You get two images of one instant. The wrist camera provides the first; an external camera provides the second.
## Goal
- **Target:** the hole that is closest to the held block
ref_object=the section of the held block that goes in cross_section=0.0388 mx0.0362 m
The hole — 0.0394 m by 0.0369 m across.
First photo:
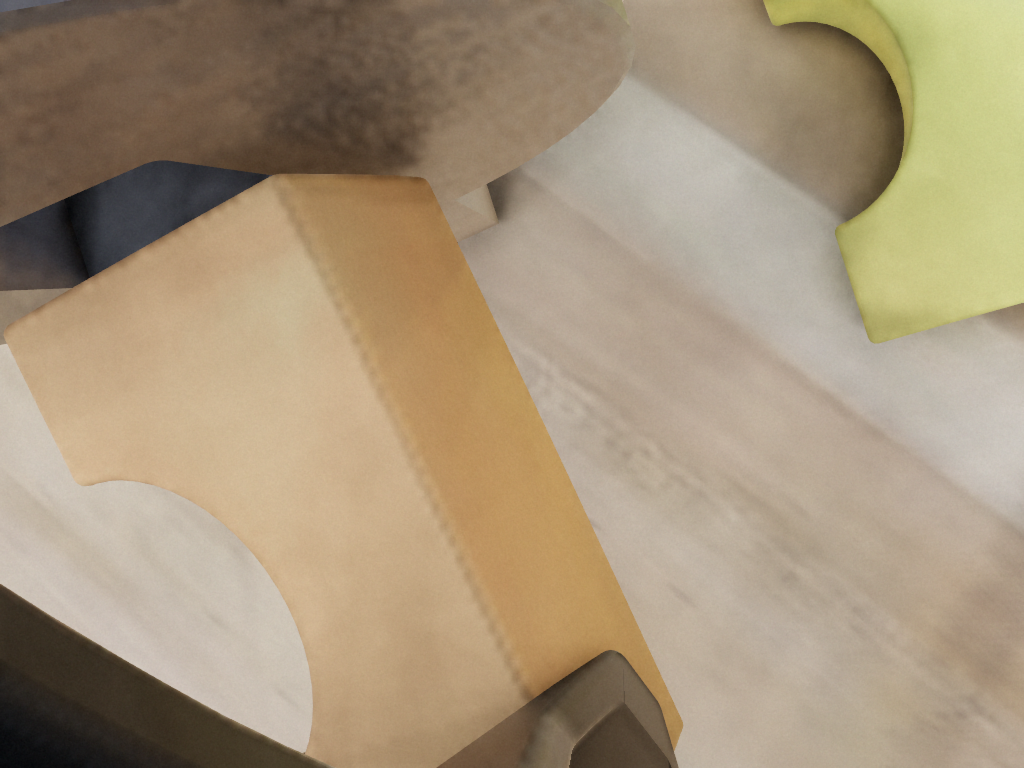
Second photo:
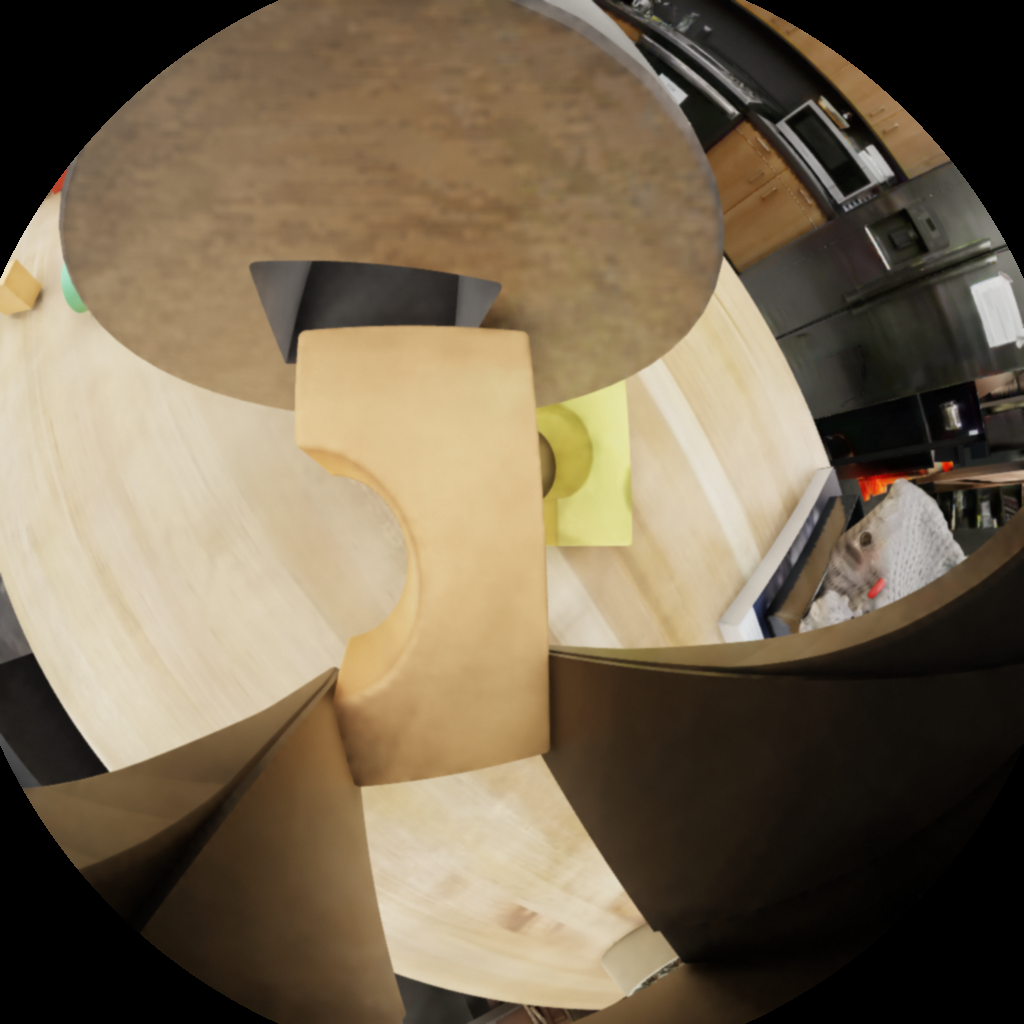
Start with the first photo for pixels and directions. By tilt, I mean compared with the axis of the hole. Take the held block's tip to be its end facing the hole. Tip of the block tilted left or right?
Left

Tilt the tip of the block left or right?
Right

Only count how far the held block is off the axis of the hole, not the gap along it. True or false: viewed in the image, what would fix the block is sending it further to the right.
False

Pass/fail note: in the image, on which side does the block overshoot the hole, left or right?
Right

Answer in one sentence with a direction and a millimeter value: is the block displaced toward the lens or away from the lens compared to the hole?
It is displaced 1.2 mm away from the lens.
